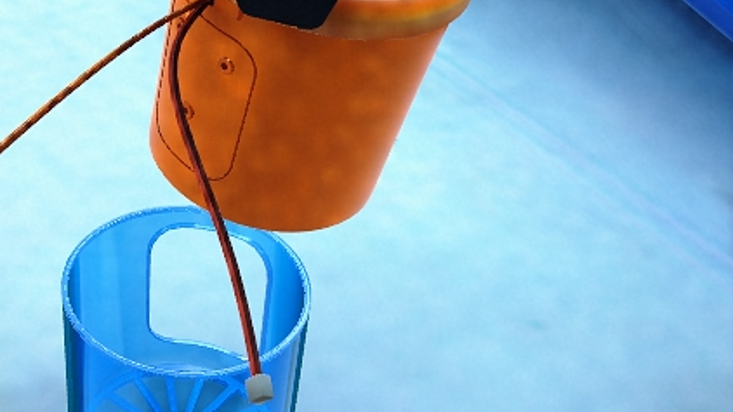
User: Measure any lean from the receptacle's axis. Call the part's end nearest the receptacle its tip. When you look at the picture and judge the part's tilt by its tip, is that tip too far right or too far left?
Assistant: The tip is too far left.
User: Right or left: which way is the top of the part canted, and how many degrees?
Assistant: Right, 9 degrees
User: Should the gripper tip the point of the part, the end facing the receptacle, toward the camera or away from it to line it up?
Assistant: Toward the camera
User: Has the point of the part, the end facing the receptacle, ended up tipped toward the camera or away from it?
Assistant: Away from it
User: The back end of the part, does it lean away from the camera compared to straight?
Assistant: No
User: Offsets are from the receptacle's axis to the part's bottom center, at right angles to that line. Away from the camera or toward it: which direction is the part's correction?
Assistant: Toward the camera.
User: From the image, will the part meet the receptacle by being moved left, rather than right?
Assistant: Yes
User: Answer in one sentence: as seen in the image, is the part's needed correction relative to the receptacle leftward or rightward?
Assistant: Its needed correction is leftward.
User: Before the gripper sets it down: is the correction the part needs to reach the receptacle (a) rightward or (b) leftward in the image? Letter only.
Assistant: b
